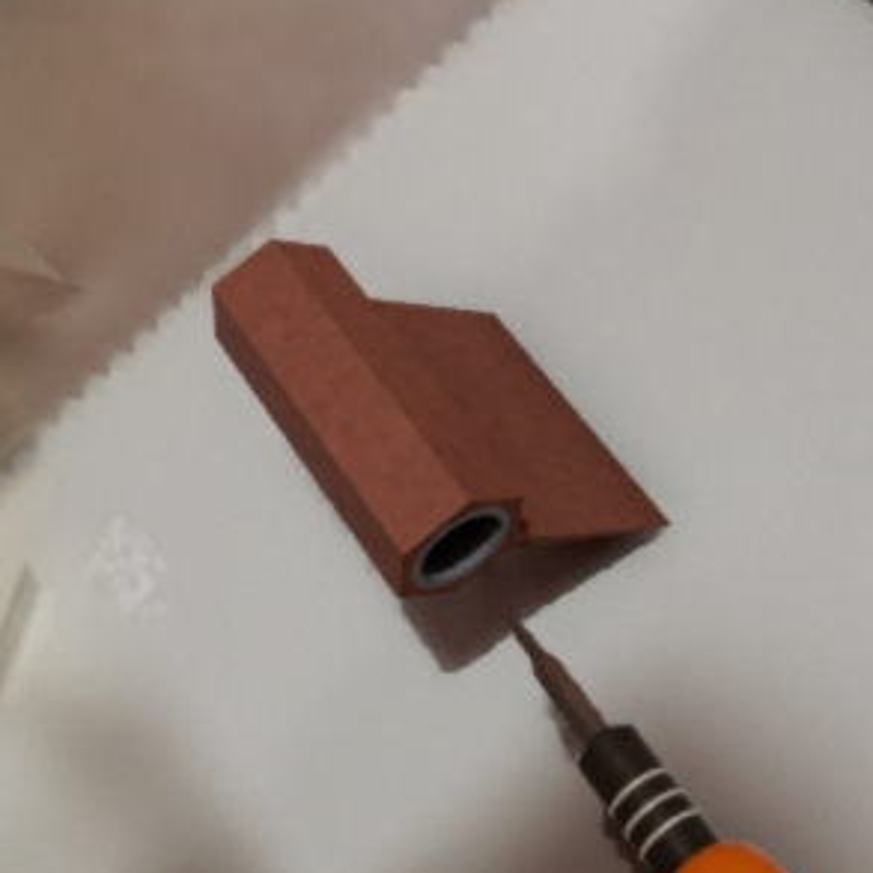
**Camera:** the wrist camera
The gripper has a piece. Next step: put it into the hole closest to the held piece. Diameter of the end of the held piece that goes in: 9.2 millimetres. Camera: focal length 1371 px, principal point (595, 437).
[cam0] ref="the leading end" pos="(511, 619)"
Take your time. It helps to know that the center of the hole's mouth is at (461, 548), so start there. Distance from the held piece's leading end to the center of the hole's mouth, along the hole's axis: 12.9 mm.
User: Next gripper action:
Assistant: Tilt the piece's rear end 5° to the far side, pivoting on its leading end. Then guide it straight in.

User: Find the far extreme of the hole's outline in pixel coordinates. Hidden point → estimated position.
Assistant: (473, 564)

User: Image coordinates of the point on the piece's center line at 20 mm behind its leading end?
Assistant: (593, 730)

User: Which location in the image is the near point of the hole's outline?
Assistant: (449, 531)

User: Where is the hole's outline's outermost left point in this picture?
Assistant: (422, 577)

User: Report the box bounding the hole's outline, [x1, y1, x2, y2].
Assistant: [420, 515, 501, 581]

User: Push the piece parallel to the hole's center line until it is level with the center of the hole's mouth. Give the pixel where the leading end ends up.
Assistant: (460, 550)

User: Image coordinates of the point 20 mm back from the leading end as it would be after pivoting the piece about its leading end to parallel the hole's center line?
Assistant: (596, 734)

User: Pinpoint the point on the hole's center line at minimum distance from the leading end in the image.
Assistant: (512, 616)

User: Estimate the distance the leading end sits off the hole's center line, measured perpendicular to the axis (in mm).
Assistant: 0.5
